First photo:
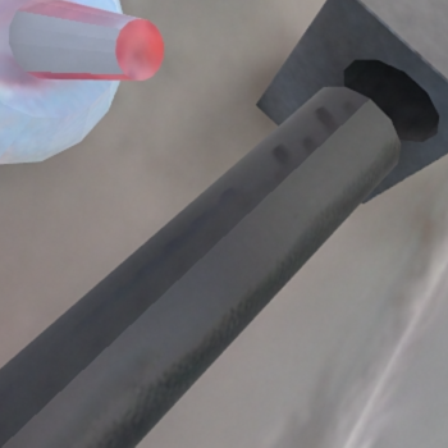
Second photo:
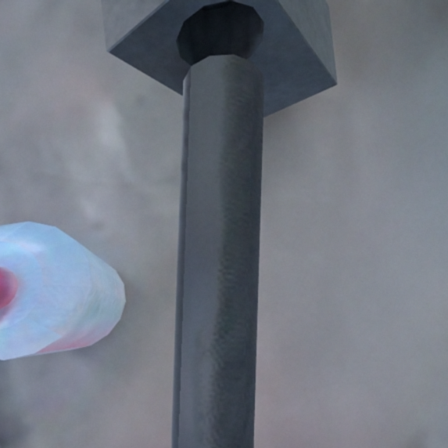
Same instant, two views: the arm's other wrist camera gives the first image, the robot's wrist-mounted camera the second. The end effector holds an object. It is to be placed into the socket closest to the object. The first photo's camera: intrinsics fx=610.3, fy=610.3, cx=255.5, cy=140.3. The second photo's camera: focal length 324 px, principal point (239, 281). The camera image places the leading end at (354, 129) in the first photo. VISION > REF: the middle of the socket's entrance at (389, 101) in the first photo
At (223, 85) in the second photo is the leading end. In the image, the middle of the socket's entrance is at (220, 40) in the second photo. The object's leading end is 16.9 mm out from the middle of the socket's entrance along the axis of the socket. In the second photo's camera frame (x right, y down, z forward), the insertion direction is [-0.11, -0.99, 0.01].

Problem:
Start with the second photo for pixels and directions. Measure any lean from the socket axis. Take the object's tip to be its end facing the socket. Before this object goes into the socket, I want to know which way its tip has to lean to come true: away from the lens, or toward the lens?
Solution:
Toward the lens
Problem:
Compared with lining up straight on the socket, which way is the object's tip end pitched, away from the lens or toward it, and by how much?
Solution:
Away from the lens, 4°
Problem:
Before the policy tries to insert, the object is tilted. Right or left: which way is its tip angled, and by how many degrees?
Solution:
Right, 7 degrees
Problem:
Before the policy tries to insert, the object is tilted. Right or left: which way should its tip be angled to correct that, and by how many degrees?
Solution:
Left, 7 degrees
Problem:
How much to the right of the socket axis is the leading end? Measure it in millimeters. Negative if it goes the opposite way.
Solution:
-0.4
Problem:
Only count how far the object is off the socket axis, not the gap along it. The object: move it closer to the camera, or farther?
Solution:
Closer
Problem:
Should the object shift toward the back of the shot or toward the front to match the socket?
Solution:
Toward the front
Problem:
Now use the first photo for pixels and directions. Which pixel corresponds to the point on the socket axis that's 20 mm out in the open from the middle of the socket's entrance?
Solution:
(359, 136)
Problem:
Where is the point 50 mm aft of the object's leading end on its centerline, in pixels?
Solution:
(268, 215)
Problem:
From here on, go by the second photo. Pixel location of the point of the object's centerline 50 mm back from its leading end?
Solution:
(221, 194)
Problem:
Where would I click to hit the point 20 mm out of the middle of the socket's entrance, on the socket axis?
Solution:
(224, 86)
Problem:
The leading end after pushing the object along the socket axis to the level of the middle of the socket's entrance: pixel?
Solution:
(219, 47)
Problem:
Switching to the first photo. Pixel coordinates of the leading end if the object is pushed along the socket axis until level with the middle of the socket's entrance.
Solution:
(379, 100)
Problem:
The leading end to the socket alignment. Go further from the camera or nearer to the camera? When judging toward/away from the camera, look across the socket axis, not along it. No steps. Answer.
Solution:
nearer
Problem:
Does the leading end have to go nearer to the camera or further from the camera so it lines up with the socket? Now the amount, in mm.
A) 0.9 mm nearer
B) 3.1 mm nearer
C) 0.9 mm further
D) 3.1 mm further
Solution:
B
